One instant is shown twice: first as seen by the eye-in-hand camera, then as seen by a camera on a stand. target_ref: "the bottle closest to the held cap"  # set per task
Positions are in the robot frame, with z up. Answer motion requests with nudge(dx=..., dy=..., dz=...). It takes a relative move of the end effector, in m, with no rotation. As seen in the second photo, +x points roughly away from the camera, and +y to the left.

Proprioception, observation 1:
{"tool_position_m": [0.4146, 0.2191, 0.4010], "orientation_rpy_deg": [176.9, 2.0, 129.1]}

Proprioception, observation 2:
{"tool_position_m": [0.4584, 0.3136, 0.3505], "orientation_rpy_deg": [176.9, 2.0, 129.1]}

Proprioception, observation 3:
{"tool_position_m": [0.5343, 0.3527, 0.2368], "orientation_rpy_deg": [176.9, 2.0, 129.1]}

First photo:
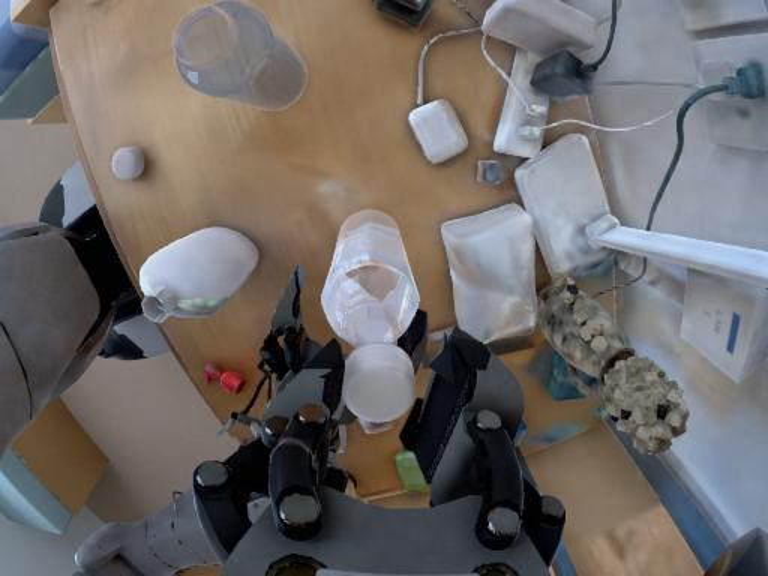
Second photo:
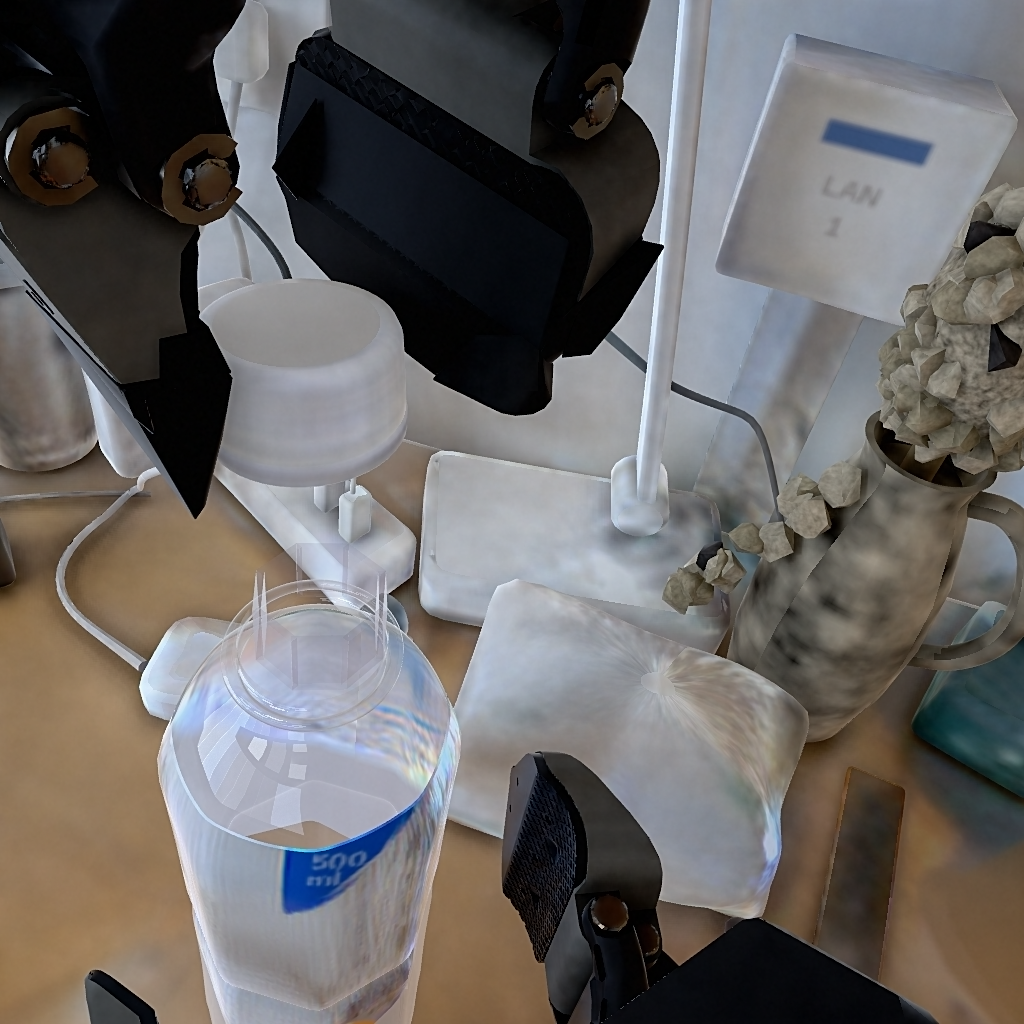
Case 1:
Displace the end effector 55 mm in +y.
nudge(dx=0.0000, dy=0.0550, dz=0.0000)
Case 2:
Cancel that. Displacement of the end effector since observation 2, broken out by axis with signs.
[0.0759, 0.0391, -0.1137]
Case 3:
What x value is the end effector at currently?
0.5343
